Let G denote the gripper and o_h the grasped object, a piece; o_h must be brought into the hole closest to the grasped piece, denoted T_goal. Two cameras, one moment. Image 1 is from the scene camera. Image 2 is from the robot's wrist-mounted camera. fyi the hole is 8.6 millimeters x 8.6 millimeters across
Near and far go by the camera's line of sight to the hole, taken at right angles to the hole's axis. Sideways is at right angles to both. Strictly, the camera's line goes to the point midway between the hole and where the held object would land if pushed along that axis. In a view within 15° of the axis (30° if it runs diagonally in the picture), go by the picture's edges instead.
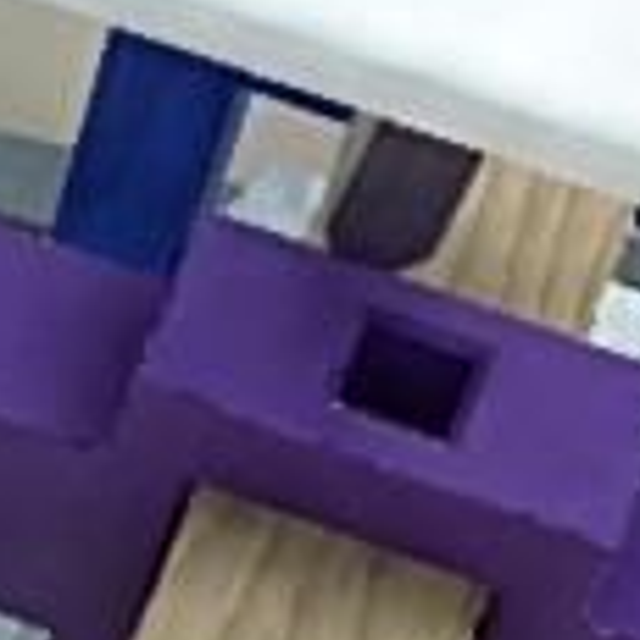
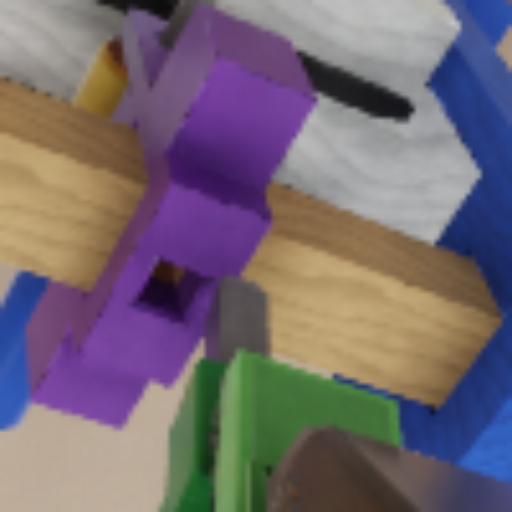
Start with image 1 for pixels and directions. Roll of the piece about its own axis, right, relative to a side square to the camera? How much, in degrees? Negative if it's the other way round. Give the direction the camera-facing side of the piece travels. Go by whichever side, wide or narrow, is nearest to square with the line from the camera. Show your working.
Across its leading end, its midline runs from [327, 229] to [407, 248]
Square to the camera, that would run from [329, 221] to [404, 256]
So it's rolled about 14° right
Answer: 14

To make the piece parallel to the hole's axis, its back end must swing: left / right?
left

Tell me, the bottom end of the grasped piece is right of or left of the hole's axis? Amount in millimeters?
left, 6.0 mm

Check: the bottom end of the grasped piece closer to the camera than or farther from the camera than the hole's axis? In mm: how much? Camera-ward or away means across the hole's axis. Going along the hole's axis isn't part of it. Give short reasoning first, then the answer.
Image 1: leading end at [367, 238], hole at [407, 373]
Image 2: leading end at [236, 289], hole at [171, 291]
Let g be the gap along the axis, d the offset away from image 1's camera, and s the offset to the right in image 1
s ≈ -6.0 mm
In image 1 it looks 8.2 mm out along the axis: 0.67 g + 0.74 d + 0.01 s = 8.2
In image 2 it looks 9.9 mm across the axis (right is positive): 0.82 d - 0.57 s = 9.9
Solving: g = 3.6 mm, d = 7.9 mm
Answer: farther, 7.9 mm

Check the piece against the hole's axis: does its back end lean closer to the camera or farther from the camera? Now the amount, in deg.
closer, 8 degrees

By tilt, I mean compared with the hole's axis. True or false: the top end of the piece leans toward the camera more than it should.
True

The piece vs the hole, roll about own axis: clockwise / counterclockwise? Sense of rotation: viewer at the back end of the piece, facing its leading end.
counterclockwise

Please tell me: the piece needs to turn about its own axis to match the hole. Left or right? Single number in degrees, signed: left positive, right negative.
11

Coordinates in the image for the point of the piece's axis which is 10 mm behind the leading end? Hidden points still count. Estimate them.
[404, 164]

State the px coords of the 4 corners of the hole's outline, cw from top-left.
[363, 307], [487, 351], [451, 441], [326, 396]

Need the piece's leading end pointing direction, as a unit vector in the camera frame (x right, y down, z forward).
[-0.08, 0.43, 0.90]

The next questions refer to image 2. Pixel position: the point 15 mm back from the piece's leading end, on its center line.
[236, 348]

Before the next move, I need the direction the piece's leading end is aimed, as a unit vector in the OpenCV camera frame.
[0.01, -0.61, 0.80]

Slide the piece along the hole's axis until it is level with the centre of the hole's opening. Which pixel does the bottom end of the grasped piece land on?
[232, 276]

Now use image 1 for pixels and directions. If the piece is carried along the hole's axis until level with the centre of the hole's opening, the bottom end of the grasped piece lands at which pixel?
[356, 270]
